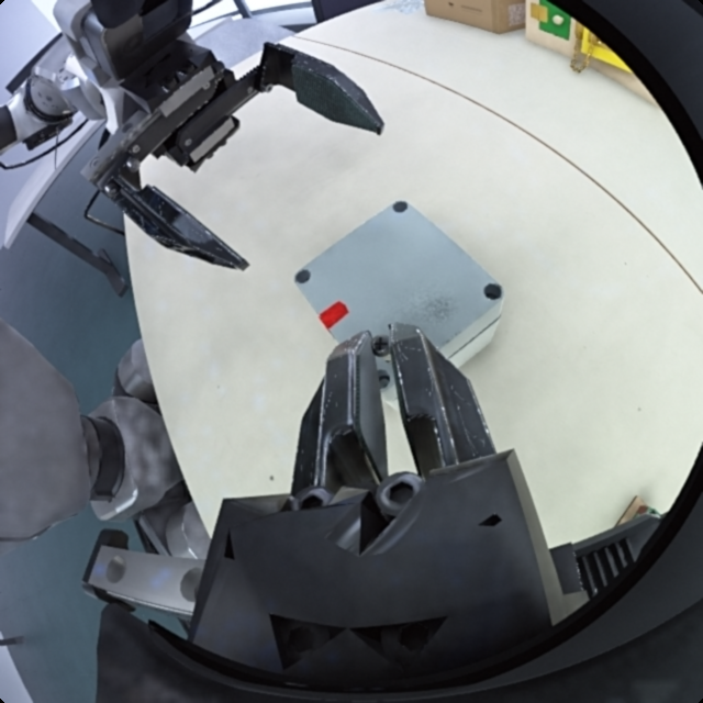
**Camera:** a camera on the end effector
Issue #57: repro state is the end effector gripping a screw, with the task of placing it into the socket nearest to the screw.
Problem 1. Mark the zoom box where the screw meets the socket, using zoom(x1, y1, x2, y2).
zoom(340, 310, 450, 420)
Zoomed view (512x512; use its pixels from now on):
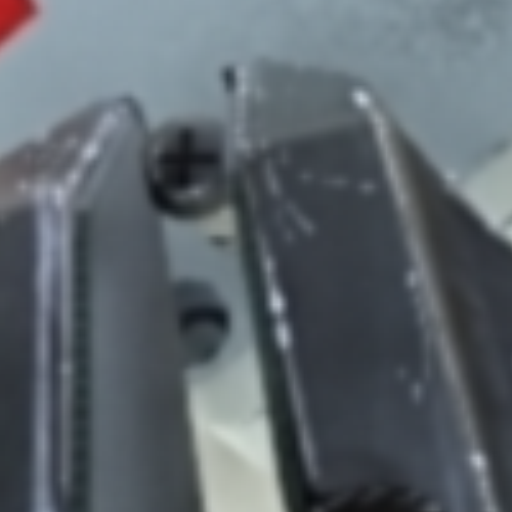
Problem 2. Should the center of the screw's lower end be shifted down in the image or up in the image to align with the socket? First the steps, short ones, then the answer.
Bottom at (238, 231), socket at (185, 323)
Gap along the axis ≈ 16.3 mm
Pushed straight in, it lands at (266, 283)
Its miss has a component of 34.0 px up in the image
Scale that way ≈ 10.8 px/mm
Offset = 34.0 / 10.8 = 3.1 mm
Final answer: down
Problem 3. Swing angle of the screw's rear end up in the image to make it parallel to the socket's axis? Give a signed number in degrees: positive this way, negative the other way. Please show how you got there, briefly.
Bottom at (238, 231)
20 mm back along its center line: (196, 173)
If it were straight, that would be at (192, 148)
The difference has a component of 25.1 px down in the image
At about 13.87 px/mm, that's 25.1 / 13.87 = 1.8 mm
Its rear end leans asin(1.8 / 20) = 5° that way, so its bottom points up in the image
Final answer: 5
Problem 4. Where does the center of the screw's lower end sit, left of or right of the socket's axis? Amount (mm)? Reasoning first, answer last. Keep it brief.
Bottom at (238, 231), socket at (185, 323)
Gap along the axis ≈ 16.3 mm
Pushed straight in, it lands at (266, 283)
Its miss has a component of 82.2 px right
Scale that way ≈ 11.02 px/mm
Offset = 82.2 / 11.02 = 7.5 mm
Final answer: right, 7.5 mm
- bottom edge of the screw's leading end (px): (239, 258)
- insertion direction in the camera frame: [0.26, 0.30, 0.91]
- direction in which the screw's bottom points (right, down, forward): [0.25, 0.22, 0.94]
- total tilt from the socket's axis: 5°
